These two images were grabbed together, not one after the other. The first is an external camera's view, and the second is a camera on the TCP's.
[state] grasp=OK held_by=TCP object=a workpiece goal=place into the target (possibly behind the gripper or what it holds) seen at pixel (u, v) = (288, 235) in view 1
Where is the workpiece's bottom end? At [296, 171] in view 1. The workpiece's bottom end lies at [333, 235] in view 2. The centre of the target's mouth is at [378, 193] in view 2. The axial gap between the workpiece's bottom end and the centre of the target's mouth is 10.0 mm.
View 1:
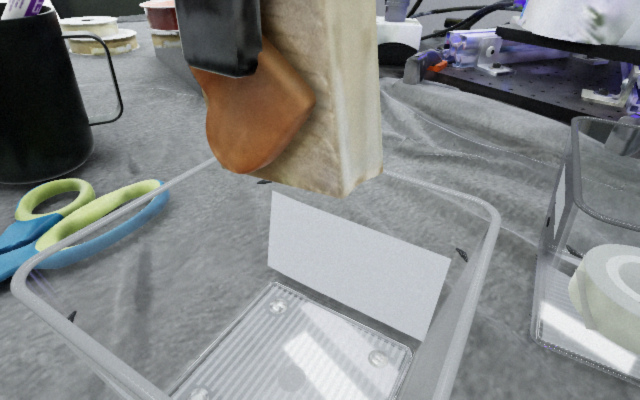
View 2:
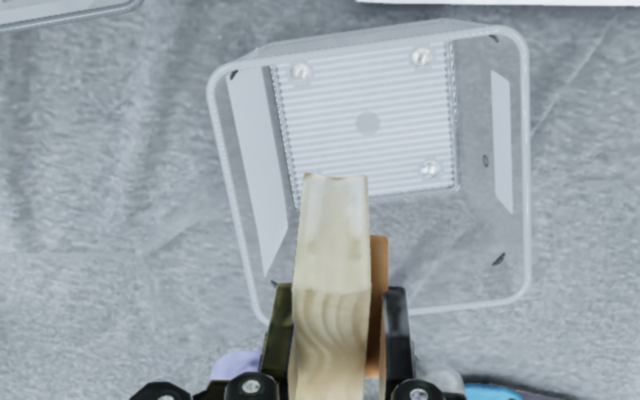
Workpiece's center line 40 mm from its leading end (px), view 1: [274, 26]
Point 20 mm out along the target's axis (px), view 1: [287, 173]
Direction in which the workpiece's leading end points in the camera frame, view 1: [0.11, 0.89, 0.43]
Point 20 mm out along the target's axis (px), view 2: [382, 220]
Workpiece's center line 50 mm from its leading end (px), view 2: [328, 355]
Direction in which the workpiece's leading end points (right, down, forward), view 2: [0.04, -0.60, 0.80]
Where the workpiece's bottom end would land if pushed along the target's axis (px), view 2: [333, 221]
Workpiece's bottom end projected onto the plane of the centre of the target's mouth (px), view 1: [296, 198]

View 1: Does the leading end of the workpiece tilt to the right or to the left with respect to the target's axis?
Right

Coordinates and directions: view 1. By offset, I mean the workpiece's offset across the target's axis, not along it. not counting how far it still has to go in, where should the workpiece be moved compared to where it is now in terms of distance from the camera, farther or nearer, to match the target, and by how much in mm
nearer, 18 mm

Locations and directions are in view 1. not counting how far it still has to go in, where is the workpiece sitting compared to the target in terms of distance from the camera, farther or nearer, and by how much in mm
farther, 18 mm

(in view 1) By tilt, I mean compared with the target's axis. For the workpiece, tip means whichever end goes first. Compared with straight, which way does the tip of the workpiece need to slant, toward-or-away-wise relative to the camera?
Away from the camera

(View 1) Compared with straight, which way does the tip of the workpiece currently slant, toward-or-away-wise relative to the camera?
Toward the camera

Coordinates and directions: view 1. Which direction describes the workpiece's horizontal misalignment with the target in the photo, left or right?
Right

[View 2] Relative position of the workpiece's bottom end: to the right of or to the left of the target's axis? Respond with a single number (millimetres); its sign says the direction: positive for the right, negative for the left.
-16

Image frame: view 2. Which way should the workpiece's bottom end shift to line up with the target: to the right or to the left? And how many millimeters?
Right, 16 mm
